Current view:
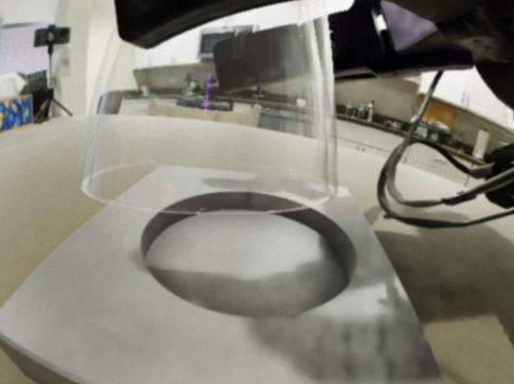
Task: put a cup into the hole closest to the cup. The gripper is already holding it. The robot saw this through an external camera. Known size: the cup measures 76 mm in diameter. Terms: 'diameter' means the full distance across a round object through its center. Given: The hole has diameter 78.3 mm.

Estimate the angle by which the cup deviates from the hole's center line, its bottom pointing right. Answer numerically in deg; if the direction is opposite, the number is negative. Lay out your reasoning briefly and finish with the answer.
Bottom at [208, 175]
30 mm back along its center line: [216, 77]
If it were straight, that would be at [215, 75]
The difference has a component of 0.4 px left
At about 3.51 px/mm, that's 0.4 / 3.51 = 0.1 mm
Its top leans asin(0.1 / 30) = 0° that way
So: 0

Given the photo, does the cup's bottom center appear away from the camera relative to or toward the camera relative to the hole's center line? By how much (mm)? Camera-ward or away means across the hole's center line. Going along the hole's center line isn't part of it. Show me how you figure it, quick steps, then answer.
Bottom at [208, 175], hole at [250, 232]
Gap along the axis ≈ 22.5 mm
Pushed straight in, it lands at [207, 237]
Its miss has a component of 7.0 px toward the camera
Scale that way ≈ 1.5 px/mm
Offset = 7.0 / 1.5 = 4.7 mm
So: toward, 4.7 mm

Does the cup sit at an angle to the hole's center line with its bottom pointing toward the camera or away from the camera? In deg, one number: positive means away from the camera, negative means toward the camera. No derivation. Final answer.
-9
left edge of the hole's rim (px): [145, 226]
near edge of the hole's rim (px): [257, 317]
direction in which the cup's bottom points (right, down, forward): [-0.10, 0.92, 0.38]
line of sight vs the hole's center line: 59 deg
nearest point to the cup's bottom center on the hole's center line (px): [257, 173]
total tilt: 9 deg
